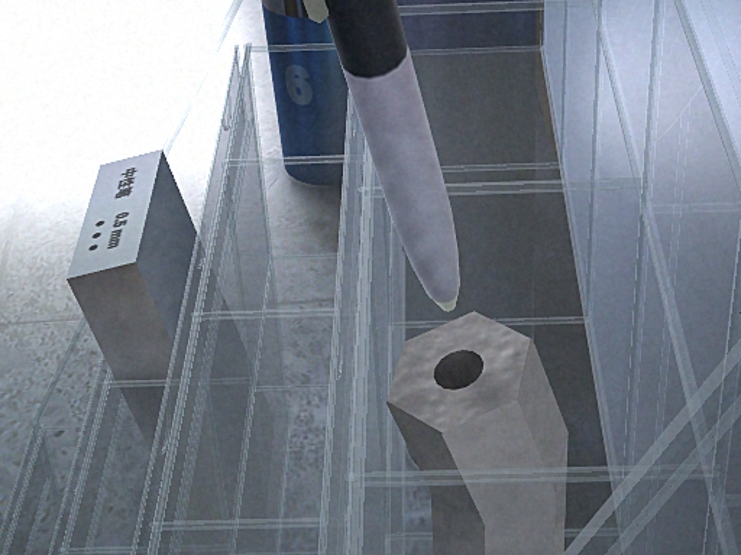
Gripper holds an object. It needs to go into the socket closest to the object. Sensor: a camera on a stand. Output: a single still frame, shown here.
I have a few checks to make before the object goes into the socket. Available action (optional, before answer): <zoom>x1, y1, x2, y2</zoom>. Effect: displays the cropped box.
<zoom>300, 150, 600, 450</zoom>
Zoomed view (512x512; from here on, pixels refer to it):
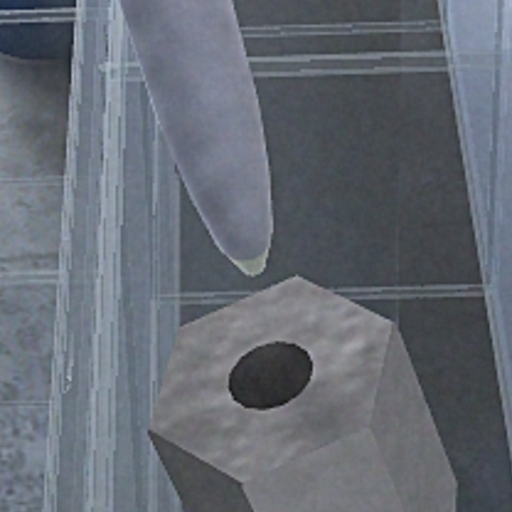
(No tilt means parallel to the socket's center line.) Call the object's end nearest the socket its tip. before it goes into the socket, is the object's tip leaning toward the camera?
no
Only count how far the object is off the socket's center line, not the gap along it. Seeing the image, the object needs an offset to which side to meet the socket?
The left
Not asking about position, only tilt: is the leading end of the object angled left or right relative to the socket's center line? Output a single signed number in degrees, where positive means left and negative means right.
3.8
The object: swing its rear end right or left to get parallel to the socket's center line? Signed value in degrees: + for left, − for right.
3.8
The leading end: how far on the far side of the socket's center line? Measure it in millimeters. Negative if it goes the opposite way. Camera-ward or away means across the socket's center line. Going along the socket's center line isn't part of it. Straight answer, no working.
4
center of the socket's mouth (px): [270, 375]
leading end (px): [253, 266]
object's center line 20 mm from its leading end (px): [224, 166]
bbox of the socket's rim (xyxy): [228, 341, 313, 409]
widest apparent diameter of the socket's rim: 87 px
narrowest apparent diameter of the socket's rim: 63 px
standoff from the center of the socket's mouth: 13 mm
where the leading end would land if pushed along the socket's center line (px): [285, 341]
